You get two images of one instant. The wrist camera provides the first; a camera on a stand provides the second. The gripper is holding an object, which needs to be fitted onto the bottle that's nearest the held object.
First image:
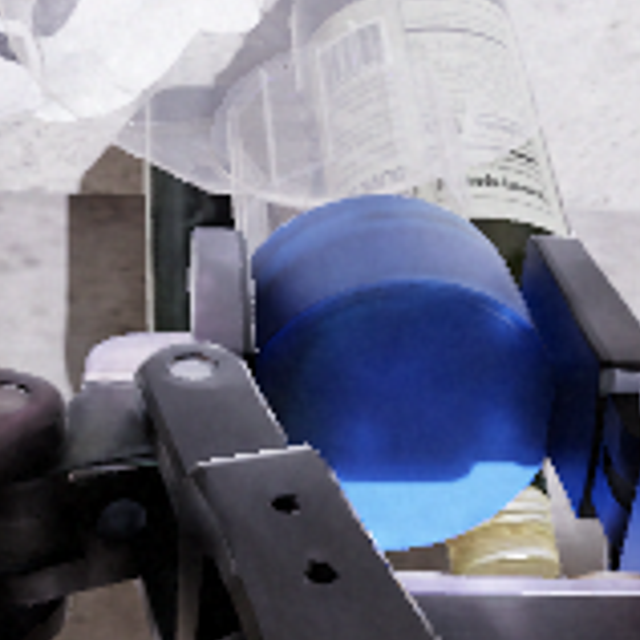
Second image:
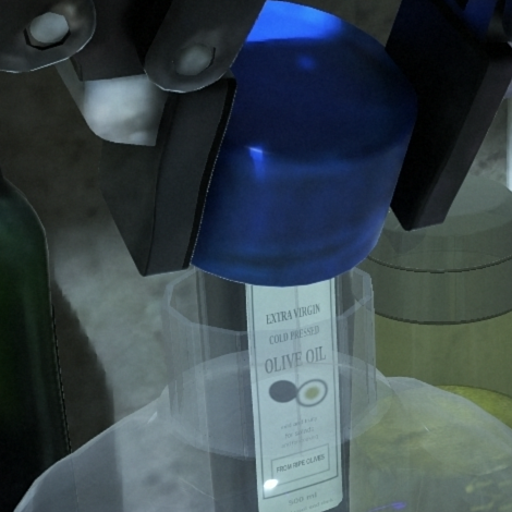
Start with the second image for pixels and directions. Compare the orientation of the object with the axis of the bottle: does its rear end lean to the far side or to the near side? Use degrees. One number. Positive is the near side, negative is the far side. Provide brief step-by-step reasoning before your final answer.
If it were straight, the object would be seen about 72° from end-on
It's seen about 50° from end-on
Its rear end leans 72 - 50 = 22° to the near side, so its leading end points to the far side
=> 22
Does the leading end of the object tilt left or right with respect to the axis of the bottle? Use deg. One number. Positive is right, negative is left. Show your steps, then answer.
Leading end at (258, 200)
20 mm back along its center line: (280, 104)
If it were straight, that would be at (251, 81)
The difference has a component of 27.5 px right
At about 6.36 px/mm, that's 27.5 / 6.36 = 4.3 mm
Its rear end leans asin(4.3 / 20) = 12° that way, so its leading end points left
=> -12
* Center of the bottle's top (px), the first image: (353, 231)
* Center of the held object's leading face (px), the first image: (368, 321)
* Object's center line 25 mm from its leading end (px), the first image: (394, 421)
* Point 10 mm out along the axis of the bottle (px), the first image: (360, 285)
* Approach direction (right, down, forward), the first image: [-0.06, -0.83, 0.56]
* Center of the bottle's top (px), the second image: (268, 290)
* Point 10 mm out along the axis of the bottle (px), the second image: (264, 235)
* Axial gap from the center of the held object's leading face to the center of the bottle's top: 16.1 mm
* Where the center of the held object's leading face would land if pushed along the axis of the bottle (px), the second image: (264, 290)
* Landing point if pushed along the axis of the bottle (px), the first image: (356, 233)
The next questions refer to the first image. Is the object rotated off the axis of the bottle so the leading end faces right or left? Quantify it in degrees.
Left, 3°
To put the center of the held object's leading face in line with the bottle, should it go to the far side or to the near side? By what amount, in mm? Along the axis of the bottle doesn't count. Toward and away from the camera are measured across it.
Near side, 0.6 mm
